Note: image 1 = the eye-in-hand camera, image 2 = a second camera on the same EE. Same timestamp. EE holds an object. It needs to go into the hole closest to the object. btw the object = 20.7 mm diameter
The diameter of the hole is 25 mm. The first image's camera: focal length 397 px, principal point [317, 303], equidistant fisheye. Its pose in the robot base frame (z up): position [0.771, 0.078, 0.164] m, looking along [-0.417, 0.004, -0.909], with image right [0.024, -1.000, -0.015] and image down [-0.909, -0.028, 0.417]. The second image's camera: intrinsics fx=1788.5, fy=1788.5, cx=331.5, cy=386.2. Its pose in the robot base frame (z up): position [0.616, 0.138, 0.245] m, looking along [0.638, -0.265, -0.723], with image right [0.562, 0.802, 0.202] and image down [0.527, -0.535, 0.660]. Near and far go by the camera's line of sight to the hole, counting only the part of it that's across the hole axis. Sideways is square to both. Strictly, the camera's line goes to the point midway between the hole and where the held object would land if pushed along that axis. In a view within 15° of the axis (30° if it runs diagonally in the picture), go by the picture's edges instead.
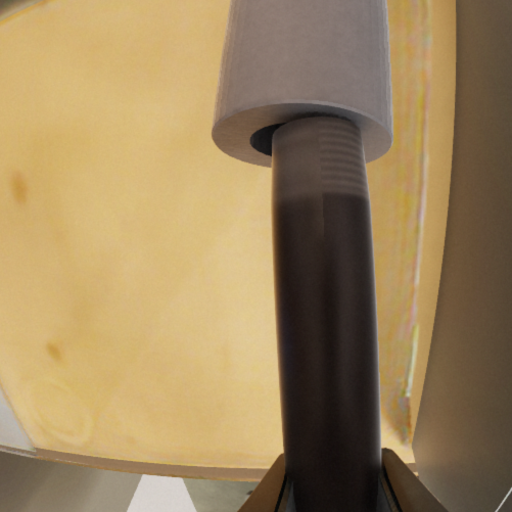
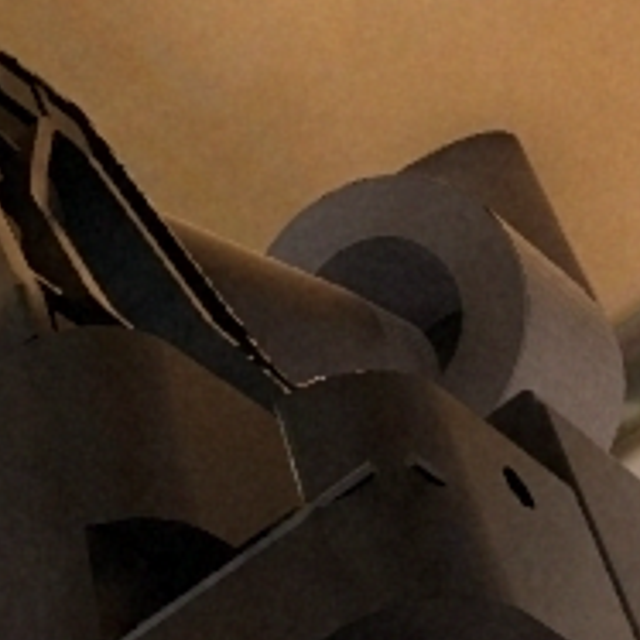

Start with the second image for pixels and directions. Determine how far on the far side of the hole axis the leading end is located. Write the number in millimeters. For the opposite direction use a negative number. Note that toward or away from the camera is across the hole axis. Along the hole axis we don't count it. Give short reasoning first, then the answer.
The second image: leading end at [374, 386], hole at [375, 325]
The first image: leading end at [316, 136], hole at [302, 143]
Let g be the gap along the axis, d the offset away from the second image's camera, and s the offset downward in the second image
s ≈ 7.2 mm
In the second image it looks -4.1 mm out along the axis: 0.48 g + 0.88 d - 0.03 s = -4.1
In the first image it looks -1.7 mm out along the axis: 0.93 g + 0.31 d - 0.2 s = -1.7
Solving: g = 1.5 mm, d = -5.2 mm
So: -5.2

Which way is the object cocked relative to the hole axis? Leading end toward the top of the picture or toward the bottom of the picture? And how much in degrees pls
Up, 5 degrees

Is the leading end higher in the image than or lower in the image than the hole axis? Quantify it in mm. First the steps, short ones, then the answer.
Leading end at [374, 386], hole at [375, 325]
Gap along the axis ≈ 1.6 mm
Pushed straight in, it lands at [379, 389]
Its miss has a component of 54.0 px toward the bottom of the picture
Scale that way ≈ 7.47 px/mm
Offset = 54.0 / 7.47 = 7.2 mm
So: Lower, 7.2 mm
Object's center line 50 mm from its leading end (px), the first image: [328, 370]
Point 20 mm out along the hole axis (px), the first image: [299, 224]
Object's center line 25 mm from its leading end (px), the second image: [278, 354]
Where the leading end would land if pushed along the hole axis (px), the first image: [317, 130]

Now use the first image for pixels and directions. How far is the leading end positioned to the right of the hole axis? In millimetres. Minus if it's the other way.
3.3
